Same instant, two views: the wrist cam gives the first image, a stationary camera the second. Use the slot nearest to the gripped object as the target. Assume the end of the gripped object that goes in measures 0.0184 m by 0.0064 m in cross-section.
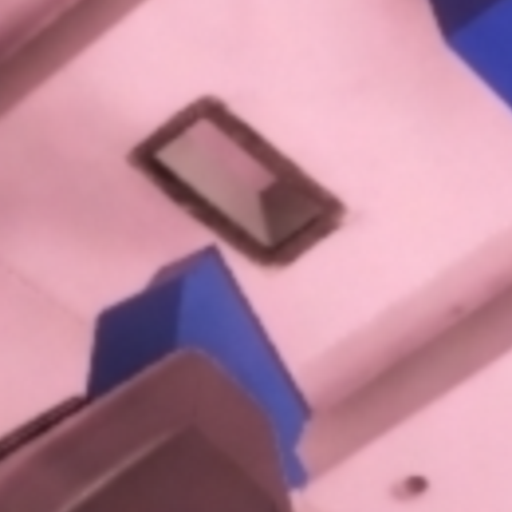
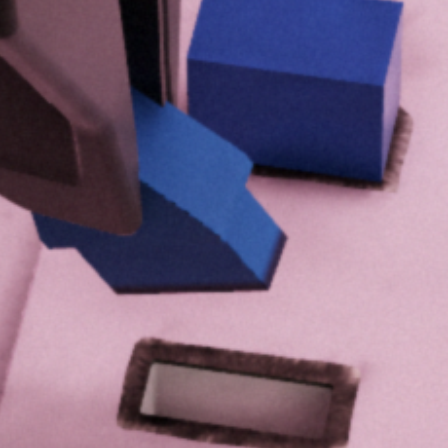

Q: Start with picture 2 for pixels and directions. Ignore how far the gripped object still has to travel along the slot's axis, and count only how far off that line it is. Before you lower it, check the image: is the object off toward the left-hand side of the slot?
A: Yes
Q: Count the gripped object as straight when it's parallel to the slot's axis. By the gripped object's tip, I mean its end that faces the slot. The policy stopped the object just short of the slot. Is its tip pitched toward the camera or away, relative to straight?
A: Its tip is pitched toward the camera.
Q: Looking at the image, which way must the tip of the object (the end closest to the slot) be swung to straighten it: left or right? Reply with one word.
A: left
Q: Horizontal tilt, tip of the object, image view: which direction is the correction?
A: Left
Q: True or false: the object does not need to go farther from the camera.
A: False
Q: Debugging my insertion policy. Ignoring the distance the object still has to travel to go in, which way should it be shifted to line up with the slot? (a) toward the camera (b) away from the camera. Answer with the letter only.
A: b
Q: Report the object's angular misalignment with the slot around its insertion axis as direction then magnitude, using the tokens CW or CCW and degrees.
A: CW 9
